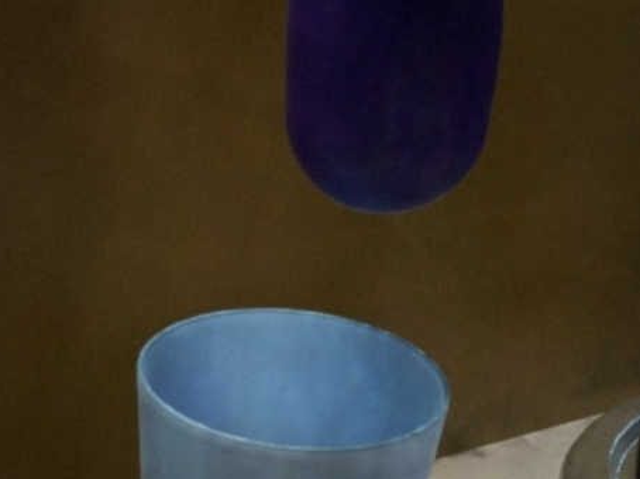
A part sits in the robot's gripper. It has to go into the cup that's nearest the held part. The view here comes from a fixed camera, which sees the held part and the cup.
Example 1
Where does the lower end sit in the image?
(379, 211)
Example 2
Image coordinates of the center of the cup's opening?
(295, 374)
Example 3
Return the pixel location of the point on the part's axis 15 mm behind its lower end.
(385, 114)
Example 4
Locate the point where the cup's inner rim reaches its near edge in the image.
(284, 445)
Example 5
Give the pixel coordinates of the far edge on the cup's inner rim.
(305, 312)
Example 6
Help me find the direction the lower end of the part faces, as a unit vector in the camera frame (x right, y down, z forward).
[-0.07, 0.92, 0.37]
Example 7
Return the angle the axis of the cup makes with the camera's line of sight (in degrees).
64 deg
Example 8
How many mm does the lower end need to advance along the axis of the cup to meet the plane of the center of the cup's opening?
26 mm
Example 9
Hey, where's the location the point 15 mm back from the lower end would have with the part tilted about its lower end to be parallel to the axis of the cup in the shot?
(391, 117)
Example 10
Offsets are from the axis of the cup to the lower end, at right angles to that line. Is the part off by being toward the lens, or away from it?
Away from the lens, 7 mm.
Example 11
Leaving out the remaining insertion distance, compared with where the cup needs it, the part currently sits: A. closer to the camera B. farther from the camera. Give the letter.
B
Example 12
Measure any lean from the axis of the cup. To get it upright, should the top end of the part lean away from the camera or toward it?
toward
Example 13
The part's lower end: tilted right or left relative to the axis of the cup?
Right
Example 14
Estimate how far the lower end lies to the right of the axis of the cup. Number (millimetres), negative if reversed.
10
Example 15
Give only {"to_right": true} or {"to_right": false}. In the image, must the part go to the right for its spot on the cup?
{"to_right": false}
